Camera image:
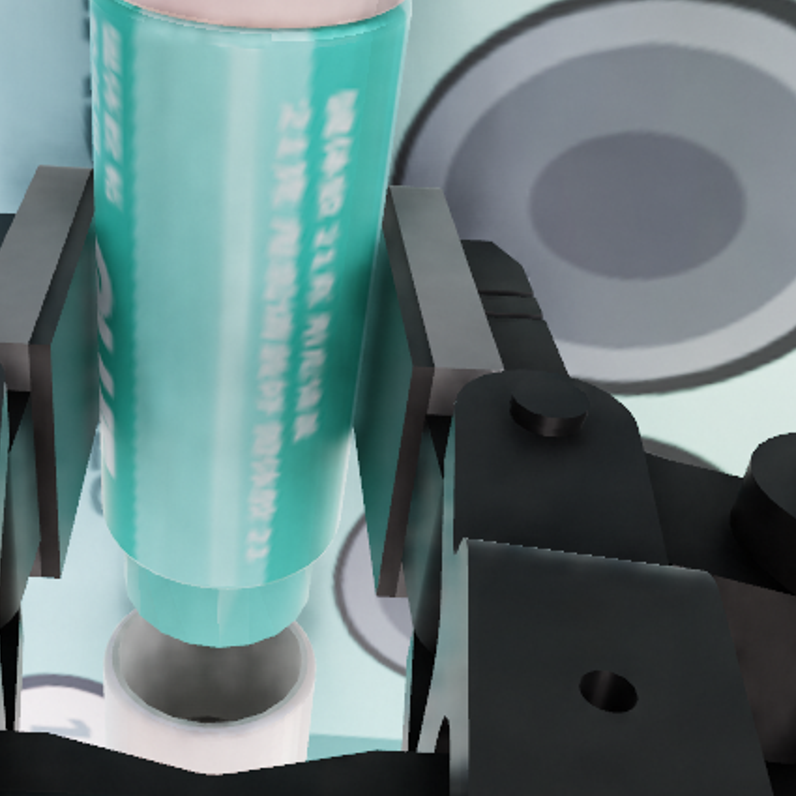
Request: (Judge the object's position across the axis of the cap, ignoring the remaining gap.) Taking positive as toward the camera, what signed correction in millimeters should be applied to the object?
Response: -2 mm
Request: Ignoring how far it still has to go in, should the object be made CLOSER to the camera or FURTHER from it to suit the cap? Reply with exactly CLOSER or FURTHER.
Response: FURTHER
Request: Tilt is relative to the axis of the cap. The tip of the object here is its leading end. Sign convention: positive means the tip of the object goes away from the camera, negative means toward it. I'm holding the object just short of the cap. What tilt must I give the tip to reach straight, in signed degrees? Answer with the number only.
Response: -4
